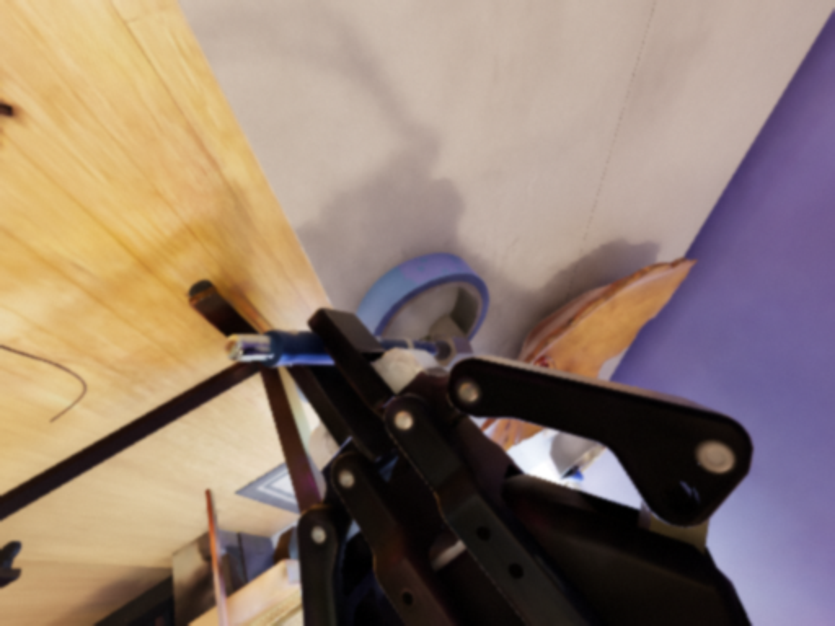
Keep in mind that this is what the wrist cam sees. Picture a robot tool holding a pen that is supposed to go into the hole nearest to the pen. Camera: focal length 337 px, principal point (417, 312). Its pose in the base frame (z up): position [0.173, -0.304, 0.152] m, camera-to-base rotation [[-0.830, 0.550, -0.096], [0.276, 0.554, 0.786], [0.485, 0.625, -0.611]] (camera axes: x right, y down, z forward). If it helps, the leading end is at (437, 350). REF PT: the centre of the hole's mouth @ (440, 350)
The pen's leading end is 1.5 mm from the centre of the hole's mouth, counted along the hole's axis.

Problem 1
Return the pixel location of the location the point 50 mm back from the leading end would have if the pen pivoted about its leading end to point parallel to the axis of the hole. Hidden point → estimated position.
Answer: (403, 349)
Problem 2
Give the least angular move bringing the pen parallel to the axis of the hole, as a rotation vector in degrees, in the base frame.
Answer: [0, 0, 0]
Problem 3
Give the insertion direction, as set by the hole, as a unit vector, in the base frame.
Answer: [-0.35, 0.89, -0.30]
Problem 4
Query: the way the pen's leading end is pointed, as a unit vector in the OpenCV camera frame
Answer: [0.39, 0.11, 0.91]
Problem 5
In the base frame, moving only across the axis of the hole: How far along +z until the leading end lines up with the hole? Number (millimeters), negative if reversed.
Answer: 1.2
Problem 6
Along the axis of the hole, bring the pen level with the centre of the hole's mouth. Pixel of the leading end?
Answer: (438, 350)
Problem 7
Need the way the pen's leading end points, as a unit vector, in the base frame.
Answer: [-0.35, 0.88, -0.30]
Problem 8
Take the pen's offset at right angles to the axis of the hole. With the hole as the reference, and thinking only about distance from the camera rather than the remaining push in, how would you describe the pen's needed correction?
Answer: Closer to the camera
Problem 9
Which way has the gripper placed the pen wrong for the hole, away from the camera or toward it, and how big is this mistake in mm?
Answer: Away from the camera, 1.7 mm.
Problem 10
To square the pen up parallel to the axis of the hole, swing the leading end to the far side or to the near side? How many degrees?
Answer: 0 deg
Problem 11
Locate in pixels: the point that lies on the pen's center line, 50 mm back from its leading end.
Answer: (403, 349)
